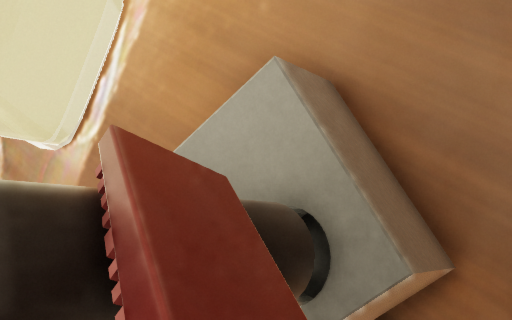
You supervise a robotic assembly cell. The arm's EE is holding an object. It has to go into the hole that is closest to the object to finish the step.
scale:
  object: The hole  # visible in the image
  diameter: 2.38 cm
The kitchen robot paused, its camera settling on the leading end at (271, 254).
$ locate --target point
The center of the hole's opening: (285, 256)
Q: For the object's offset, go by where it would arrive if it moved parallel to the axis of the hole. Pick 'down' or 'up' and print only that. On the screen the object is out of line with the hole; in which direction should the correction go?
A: down

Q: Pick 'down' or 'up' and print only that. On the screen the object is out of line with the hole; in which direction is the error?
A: up

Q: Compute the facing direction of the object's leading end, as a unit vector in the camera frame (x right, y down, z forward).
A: [0.55, 0.10, 0.83]

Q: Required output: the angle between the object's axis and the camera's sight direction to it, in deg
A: 32.0°

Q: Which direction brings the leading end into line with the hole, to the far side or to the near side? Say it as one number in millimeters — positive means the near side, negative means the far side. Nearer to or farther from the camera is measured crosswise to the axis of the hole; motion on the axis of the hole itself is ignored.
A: -2

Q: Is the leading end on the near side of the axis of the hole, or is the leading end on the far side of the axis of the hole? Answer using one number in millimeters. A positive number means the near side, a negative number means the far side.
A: 2

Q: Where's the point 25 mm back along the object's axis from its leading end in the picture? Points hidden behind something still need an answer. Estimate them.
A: (200, 258)

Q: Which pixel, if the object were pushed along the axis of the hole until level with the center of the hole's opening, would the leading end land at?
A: (293, 253)

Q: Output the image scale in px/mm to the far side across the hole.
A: 3.6

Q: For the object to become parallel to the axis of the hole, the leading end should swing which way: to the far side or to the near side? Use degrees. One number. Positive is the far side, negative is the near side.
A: -0.9
